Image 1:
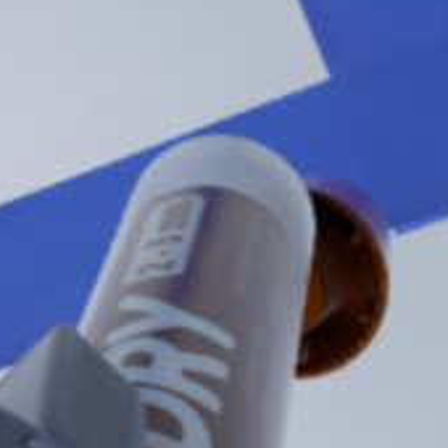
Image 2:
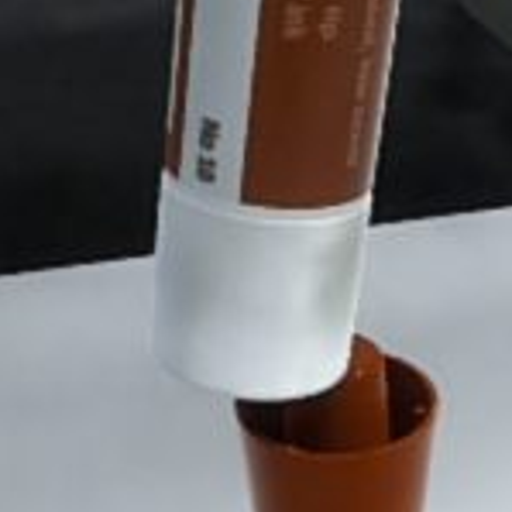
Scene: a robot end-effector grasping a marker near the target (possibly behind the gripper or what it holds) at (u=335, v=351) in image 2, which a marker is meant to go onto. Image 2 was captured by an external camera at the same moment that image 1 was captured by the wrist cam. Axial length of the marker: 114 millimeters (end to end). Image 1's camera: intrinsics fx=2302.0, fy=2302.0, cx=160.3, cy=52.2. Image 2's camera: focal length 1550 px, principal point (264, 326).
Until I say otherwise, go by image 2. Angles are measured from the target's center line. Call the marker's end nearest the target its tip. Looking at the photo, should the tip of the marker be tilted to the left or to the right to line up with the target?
To the right.
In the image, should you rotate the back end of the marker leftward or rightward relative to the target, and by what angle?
Leftward, 8.3°
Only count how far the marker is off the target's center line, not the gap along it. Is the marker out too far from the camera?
No
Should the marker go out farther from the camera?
Yes
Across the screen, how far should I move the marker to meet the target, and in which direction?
7.9 mm to the right
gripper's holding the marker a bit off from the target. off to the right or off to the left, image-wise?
to the left
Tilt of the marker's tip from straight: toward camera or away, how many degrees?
Toward, 4.5°
